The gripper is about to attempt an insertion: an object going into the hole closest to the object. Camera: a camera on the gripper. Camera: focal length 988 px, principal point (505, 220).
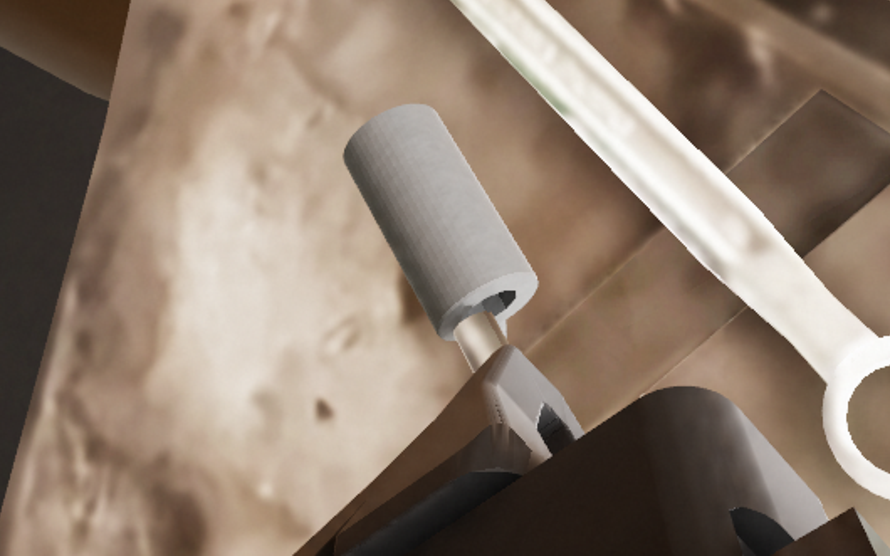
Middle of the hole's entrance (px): (489, 308)
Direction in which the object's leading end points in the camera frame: [-0.45, -0.76, 0.46]
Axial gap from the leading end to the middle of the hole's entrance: 3 mm
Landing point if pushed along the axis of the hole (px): (465, 311)
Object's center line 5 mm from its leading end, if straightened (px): (486, 348)
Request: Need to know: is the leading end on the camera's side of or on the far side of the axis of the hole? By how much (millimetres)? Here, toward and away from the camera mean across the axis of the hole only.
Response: Camera's side, 5 mm
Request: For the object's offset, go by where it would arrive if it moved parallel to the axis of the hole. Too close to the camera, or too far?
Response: Too close.
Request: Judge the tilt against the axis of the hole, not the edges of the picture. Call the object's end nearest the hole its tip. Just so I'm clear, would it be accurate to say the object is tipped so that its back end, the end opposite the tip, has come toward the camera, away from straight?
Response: Yes
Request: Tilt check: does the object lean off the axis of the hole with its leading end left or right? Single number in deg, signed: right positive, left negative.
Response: 1
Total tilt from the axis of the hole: 4°
